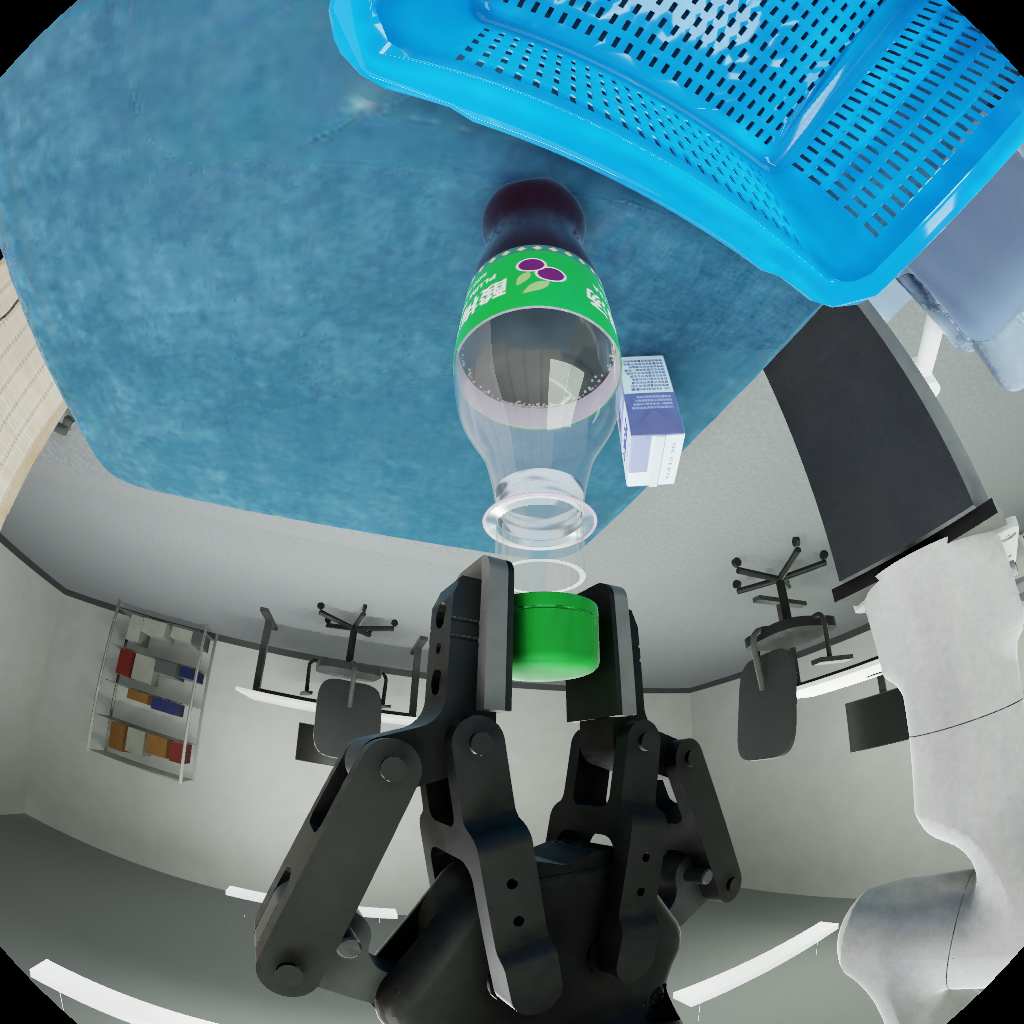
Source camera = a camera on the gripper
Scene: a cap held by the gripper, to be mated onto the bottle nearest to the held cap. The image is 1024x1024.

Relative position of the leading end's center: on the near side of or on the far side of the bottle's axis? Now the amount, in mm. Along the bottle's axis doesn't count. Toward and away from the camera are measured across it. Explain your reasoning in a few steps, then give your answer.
Leading end at x=541, y=611, bottle at x=539, y=578
Gap along the axis ≈ 8.5 mm
Pushed straight on, it lands at x=541, y=582
Its miss has a component of 3.8 px to the far side
Scale that way ≈ 1.39 px/mm
Offset = 3.8 / 1.39 = 2.7 mm
Final answer: Far side, 2.7 mm
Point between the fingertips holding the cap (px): x=542, y=605
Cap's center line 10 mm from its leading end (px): x=541, y=646
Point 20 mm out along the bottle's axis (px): x=539, y=649
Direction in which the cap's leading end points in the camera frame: [0.01, -0.86, 0.51]
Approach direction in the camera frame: [0.02, -0.86, 0.51]
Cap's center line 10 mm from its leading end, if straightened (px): x=541, y=646
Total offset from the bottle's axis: 2.8 mm
